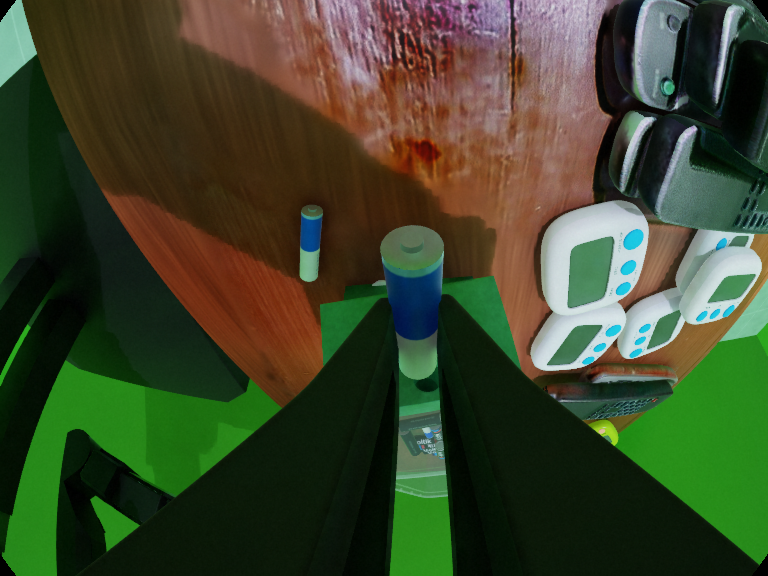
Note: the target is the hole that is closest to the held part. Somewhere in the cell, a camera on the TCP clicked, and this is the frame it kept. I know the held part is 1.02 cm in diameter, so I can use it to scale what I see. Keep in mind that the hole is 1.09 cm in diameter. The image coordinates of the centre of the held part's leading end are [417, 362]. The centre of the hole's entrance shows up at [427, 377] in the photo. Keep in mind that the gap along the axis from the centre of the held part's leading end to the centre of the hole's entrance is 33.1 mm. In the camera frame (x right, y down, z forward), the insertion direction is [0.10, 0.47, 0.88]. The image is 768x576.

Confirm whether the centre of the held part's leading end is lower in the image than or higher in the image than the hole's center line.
Lower

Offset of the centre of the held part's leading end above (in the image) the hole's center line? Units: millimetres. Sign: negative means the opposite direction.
-2.7

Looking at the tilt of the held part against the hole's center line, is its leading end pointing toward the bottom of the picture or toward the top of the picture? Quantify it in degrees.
Down, 10°
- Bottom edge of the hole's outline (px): [428, 392]
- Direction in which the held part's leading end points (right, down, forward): [0.11, 0.62, 0.78]
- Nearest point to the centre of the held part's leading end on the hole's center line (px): [430, 352]
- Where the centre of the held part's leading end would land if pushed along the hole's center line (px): [418, 385]
